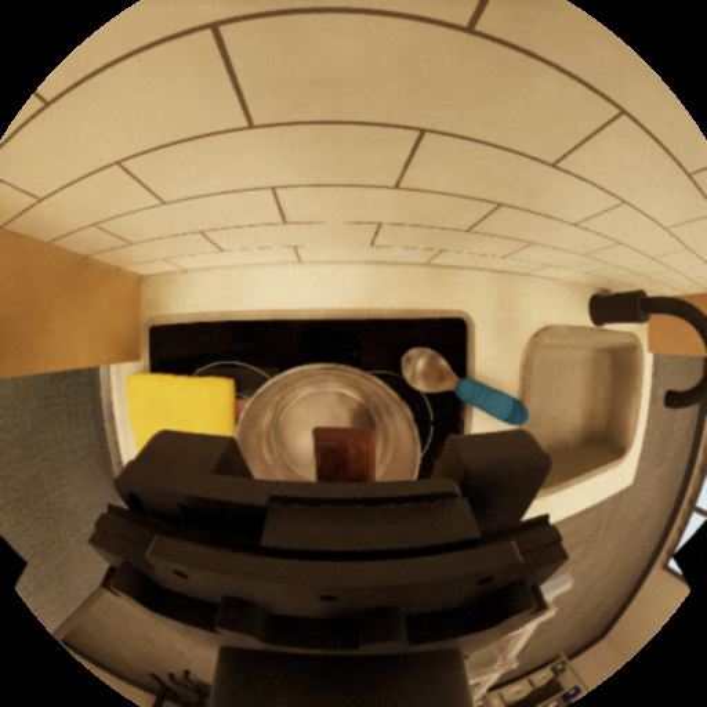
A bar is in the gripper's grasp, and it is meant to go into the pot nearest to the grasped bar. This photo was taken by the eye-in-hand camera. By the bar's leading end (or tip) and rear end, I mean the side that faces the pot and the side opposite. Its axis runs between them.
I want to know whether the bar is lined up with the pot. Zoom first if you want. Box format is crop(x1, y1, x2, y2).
crop(160, 200, 530, 570)
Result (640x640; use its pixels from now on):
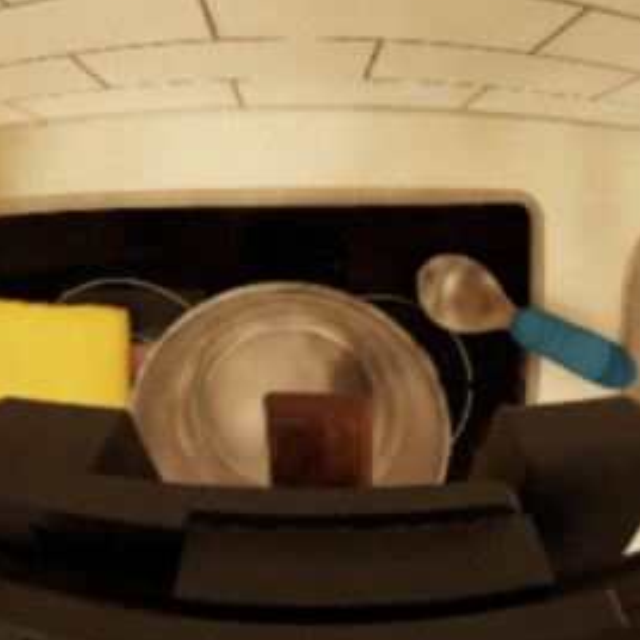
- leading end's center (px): (320, 490)
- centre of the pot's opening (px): (287, 453)
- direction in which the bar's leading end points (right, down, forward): [0.07, -0.08, 0.99]
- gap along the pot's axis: 12.7 mm
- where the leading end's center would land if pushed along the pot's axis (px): (318, 473)

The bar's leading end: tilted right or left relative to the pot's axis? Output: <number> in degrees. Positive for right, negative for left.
8

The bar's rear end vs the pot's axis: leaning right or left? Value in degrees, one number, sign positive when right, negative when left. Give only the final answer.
-8

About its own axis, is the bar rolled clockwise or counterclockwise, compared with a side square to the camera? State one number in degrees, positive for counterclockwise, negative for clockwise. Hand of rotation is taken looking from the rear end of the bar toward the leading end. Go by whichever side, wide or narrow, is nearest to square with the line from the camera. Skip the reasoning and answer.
11

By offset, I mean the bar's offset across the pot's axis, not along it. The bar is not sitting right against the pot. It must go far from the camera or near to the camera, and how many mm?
Near to the camera, by 8.4 mm.

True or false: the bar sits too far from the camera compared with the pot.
True

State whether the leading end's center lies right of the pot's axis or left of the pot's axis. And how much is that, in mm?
right, 10.6 mm
